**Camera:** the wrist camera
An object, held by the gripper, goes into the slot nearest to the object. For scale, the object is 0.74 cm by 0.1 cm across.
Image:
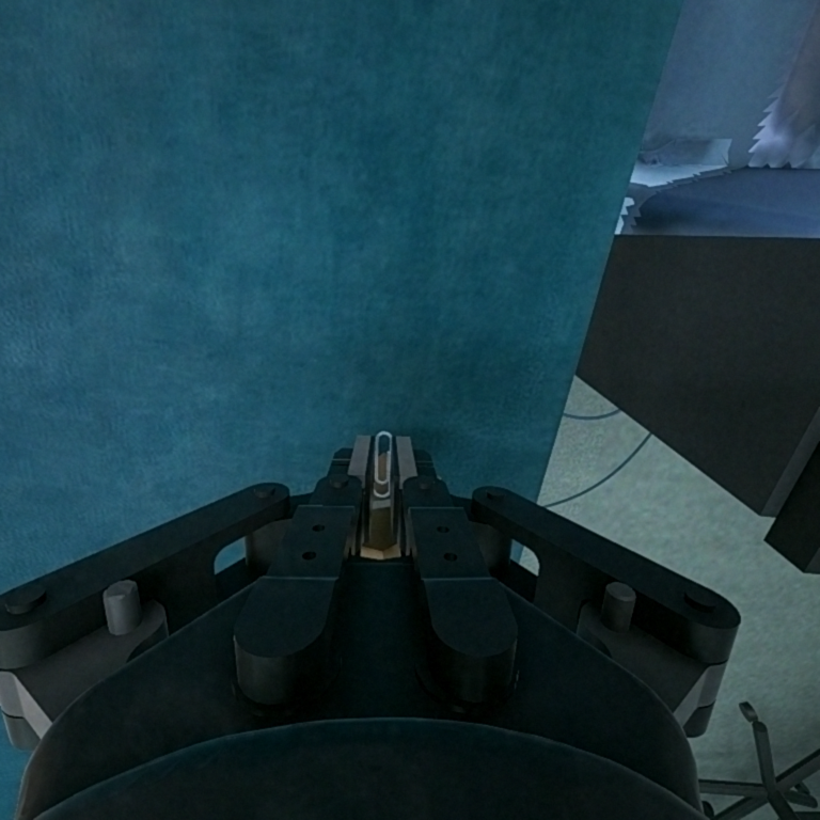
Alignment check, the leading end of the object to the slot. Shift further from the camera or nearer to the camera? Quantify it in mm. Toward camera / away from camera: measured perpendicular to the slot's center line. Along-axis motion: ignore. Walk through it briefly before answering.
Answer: Leading end at (381, 497), slot at (383, 503)
Gap along the axis ≈ 0.8 mm
Pushed straight in, it lands at (381, 499)
Its miss has a component of 4.9 px further from the camera
Scale that way ≈ 1.48 px/mm
Offset = 4.9 / 1.48 = 3.3 mm
Final answer: Nearer, 3.3 mm
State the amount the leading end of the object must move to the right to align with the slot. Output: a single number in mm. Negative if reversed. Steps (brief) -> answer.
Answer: Leading end at (381, 497), slot at (383, 503)
Gap along the axis ≈ 0.8 mm
Pushed straight in, it lands at (381, 499)
Its miss has a component of 0.5 px to the left
Scale that way ≈ 2.61 px/mm
Offset = 0.5 / 2.61 = 0.2 mm
Final answer: 0.2
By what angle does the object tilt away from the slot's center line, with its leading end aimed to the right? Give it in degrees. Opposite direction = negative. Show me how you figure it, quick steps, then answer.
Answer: Leading end at (381, 497)
20 mm back along its center line: (382, 451)
If it were straight, that would be at (372, 452)
The difference has a component of 10.1 px to the right
At about 2.71 px/mm, that's 10.1 / 2.71 = 3.7 mm
Its back end leans asin(3.7 / 20) = 11° that way, so its leading end points to the left
Final answer: -11
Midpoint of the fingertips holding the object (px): (382, 468)
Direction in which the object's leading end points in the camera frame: [-0.05, 0.93, 0.37]
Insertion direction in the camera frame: [0.14, 0.91, 0.39]
